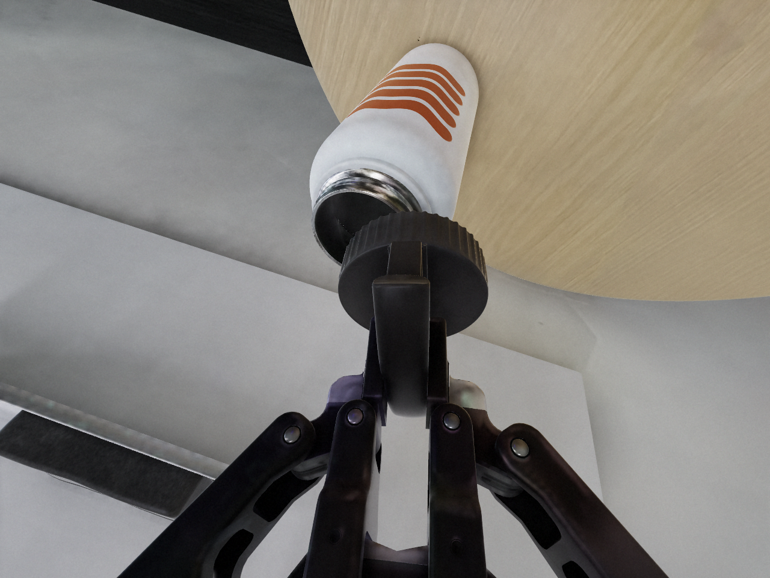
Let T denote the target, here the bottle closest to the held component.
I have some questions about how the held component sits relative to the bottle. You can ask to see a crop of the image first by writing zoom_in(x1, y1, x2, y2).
zoom_in(190, 30, 570, 410)
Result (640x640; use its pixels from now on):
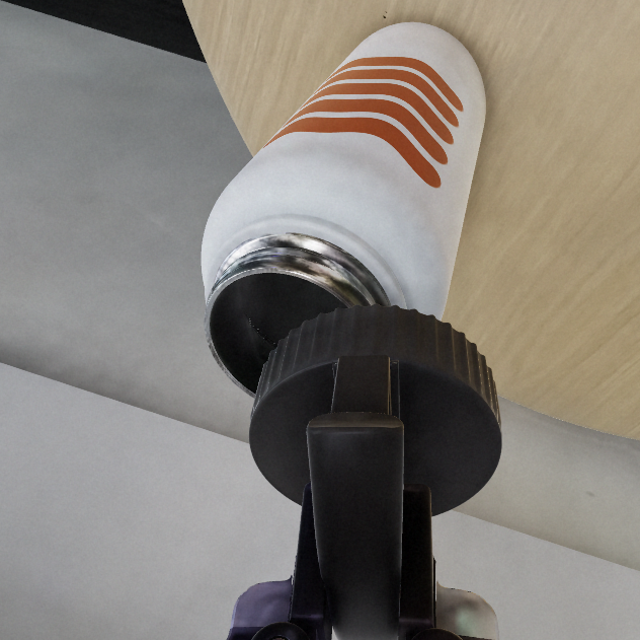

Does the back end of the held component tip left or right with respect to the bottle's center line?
right

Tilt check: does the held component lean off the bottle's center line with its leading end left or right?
left

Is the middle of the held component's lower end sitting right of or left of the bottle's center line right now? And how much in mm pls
right, 30.6 mm

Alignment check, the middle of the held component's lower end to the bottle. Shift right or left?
left

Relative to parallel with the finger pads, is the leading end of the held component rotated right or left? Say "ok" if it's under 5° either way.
ok

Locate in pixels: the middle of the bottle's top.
(288, 350)

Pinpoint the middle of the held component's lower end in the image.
(374, 402)

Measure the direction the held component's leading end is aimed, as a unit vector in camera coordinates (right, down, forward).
[0.09, -0.74, 0.67]

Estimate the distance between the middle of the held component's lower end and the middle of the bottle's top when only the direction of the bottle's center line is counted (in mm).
13.0 mm

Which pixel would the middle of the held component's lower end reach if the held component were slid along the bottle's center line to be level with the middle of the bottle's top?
(383, 374)

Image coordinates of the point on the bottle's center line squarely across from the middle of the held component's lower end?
(274, 376)

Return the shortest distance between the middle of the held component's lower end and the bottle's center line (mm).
31.2 mm

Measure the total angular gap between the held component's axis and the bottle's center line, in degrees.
10°
